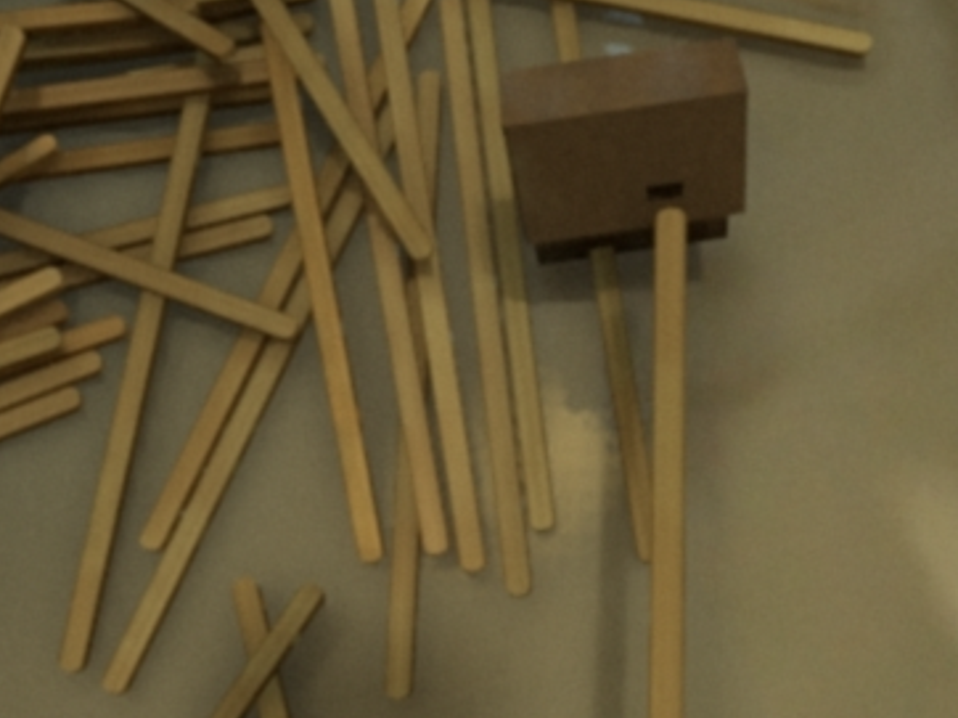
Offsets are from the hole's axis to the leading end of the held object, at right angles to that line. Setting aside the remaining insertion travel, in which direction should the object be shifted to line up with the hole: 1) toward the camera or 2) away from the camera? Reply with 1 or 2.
2
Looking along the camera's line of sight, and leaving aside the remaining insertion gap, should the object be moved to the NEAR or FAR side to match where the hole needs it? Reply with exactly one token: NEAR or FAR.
FAR
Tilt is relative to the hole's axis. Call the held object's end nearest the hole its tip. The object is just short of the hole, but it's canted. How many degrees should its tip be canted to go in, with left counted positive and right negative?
+10°
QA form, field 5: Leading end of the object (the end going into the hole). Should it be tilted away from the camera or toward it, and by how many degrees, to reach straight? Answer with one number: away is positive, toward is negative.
13°
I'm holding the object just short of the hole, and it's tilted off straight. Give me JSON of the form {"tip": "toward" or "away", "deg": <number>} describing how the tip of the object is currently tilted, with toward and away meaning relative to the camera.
{"tip": "toward", "deg": 13}
